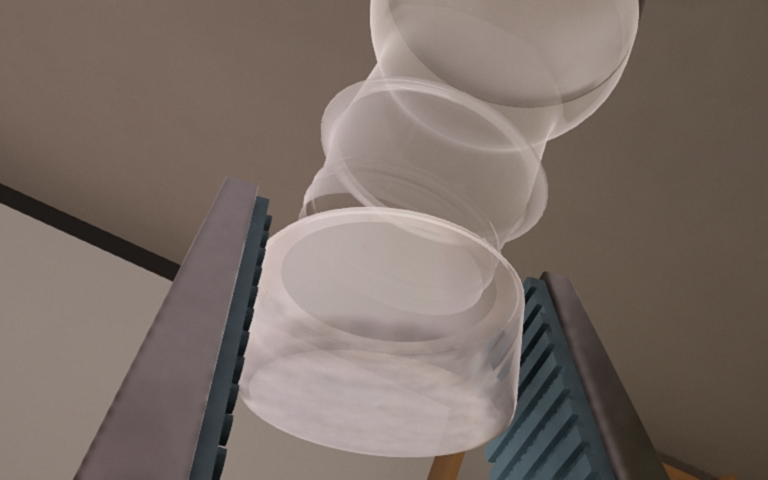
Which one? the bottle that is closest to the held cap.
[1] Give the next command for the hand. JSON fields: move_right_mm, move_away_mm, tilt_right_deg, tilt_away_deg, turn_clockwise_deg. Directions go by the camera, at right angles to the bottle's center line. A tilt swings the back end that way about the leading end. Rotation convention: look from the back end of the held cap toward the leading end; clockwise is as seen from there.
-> {"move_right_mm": -1.9, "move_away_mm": 0.2, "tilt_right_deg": -14, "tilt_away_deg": 7, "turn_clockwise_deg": 0}
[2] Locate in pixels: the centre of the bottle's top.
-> x=394, y=244
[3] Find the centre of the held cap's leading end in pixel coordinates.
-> x=387, y=289
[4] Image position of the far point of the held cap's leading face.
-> x=363, y=348
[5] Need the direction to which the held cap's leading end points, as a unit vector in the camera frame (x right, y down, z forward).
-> [0.11, -0.80, 0.60]
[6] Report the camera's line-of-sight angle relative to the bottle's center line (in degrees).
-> 60°
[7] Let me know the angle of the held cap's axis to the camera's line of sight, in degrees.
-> 57°
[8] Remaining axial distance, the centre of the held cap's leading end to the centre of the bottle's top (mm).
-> 8 mm
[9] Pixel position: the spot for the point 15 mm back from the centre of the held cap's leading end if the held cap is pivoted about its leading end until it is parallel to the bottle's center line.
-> x=350, y=372
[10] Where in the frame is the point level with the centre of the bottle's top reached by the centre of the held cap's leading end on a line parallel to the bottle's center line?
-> x=405, y=248
